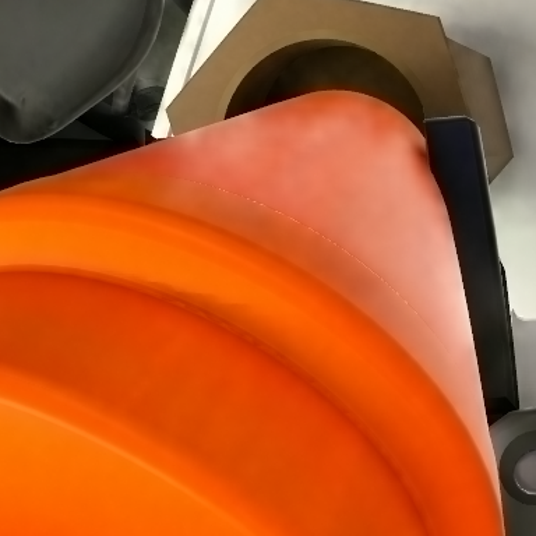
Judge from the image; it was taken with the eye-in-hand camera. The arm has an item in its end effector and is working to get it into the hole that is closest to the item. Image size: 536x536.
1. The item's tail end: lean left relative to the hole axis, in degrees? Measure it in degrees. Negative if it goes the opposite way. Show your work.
Leading end at (336, 194)
50 mm back along its center line: (274, 300)
If it were straight, that would be at (277, 292)
The difference has a component of 2.4 px left
At about 10.52 px/mm, that's 2.4 / 10.52 = 0.2 mm
Its tail end leans asin(0.2 / 50) = 0° that way
Answer: 0
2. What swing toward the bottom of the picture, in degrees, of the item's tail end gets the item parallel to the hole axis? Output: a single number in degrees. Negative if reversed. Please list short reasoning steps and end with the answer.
Leading end at (336, 194)
50 mm back along its center line: (274, 300)
If it were straight, that would be at (277, 292)
The difference has a component of 8.6 px toward the bottom of the picture
At about 10.01 px/mm, that's 8.6 / 10.01 = 0.9 mm
Its tail end leans asin(0.9 / 50) = 1° that way, so its leading end points toward the top of the picture
Answer: -1
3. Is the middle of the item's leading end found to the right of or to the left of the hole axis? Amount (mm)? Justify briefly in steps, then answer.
Leading end at (336, 194), hole at (323, 145)
Gap along the axis ≈ 6.5 mm
Pushed straight in, it lands at (340, 187)
Its miss has a component of 17.7 px right
Scale that way ≈ 5.67 px/mm
Offset = 17.7 / 5.67 = 3.1 mm
Answer: 3.1 mm right
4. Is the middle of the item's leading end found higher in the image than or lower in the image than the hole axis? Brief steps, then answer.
Leading end at (336, 194), hole at (323, 145)
Gap along the axis ≈ 6.5 mm
Pushed straight in, it lands at (340, 187)
Its miss has a component of 41.9 px toward the bottom of the picture
Scale that way ≈ 5.65 px/mm
Offset = 41.9 / 5.65 = 7.4 mm
Answer: lower
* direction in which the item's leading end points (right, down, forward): [0.19, -0.12, 0.97]
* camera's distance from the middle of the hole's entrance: 11.6 cm
